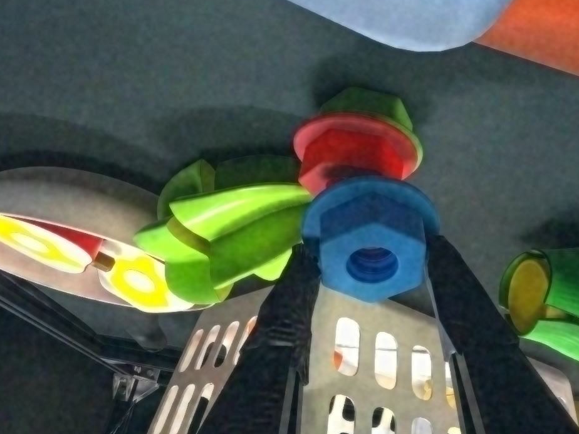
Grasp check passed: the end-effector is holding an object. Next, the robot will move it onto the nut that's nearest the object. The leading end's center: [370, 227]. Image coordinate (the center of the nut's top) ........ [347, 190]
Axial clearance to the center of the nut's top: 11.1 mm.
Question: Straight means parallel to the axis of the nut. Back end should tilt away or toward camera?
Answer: away
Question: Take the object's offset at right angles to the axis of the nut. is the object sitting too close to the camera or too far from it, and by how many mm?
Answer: too close to the camera, 3 mm
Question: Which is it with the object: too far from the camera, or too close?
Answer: Too close to the camera, 3 mm.
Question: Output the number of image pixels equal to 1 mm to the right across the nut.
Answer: 3.7
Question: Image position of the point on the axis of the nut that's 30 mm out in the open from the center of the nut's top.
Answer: [327, 298]
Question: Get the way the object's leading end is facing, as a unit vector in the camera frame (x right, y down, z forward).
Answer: [-0.01, -0.62, 0.79]
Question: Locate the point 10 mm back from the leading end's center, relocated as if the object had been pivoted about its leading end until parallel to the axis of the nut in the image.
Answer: [364, 265]
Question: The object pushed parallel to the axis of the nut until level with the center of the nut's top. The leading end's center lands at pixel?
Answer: [376, 189]
